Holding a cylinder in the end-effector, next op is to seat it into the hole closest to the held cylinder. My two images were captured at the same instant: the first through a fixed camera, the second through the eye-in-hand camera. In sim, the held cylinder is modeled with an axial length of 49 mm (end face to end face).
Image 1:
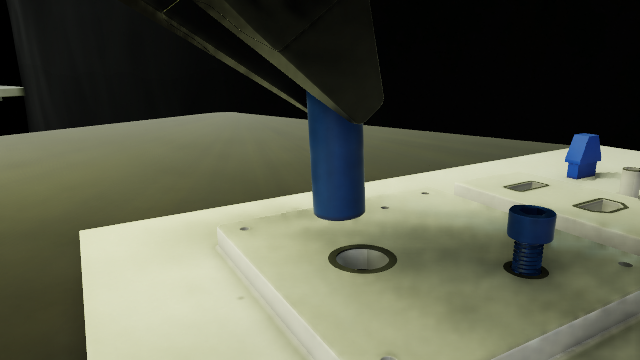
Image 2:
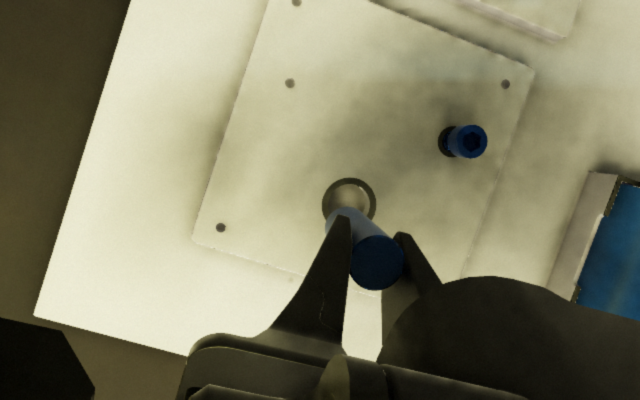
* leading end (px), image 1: (339, 212)
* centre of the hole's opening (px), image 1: (362, 257)
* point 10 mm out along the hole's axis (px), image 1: (362, 228)
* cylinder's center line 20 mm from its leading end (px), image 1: (336, 149)
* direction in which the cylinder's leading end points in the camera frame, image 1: [0.05, 0.96, 0.27]
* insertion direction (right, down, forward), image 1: [0.02, 0.97, 0.26]
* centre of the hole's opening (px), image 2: (349, 205)
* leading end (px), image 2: (346, 227)
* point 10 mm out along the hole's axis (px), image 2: (354, 208)
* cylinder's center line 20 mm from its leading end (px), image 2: (356, 240)
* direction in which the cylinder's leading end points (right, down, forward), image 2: [-0.13, -0.15, 0.98]
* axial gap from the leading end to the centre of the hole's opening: 16.2 mm
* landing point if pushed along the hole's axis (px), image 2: (338, 220)
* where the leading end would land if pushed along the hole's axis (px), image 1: (339, 260)
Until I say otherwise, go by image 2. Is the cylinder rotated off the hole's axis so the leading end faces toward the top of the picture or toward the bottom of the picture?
up
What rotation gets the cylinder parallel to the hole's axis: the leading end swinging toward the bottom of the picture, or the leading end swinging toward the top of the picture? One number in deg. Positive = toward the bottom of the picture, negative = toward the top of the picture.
2
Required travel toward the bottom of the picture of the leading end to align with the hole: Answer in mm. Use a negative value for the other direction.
-6.1
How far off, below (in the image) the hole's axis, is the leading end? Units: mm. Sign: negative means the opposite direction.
6.1
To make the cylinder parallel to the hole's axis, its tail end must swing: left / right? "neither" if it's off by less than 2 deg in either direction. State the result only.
neither
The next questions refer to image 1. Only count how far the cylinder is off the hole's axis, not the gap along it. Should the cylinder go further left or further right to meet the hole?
right
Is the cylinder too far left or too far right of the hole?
left
